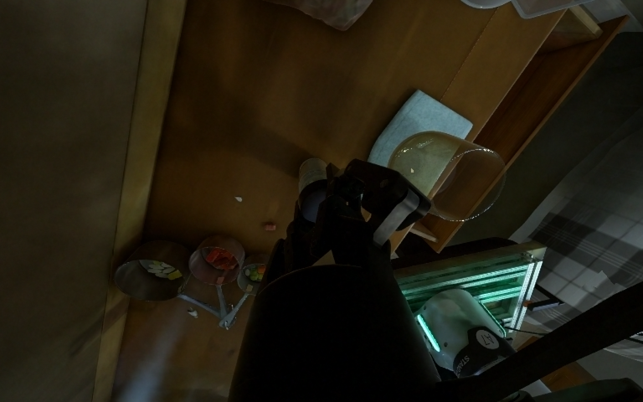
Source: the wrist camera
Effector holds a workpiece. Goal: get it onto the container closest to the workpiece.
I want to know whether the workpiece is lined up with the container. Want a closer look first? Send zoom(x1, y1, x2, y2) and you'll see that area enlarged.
zoom(270, 150, 370, 250)
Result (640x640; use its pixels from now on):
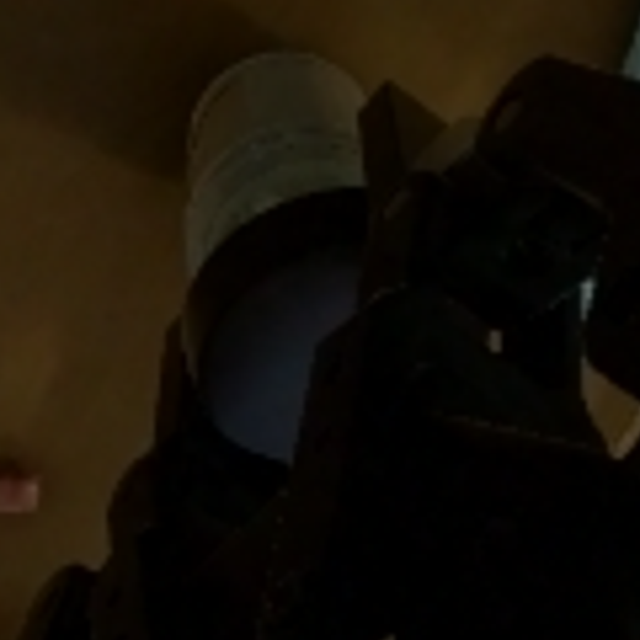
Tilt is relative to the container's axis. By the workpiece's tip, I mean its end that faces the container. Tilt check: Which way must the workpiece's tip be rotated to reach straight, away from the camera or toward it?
The tip must be rotated 22° away from the camera.
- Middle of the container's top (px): [315, 278]
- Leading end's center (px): [326, 306]
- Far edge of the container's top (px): [342, 384]
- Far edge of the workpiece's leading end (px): [345, 402]
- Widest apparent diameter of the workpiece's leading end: 295 px
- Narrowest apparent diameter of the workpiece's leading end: 211 px
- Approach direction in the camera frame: [-0.10, -0.38, 0.92]
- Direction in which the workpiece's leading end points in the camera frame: [-0.26, -0.66, 0.70]
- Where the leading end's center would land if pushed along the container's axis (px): [318, 274]
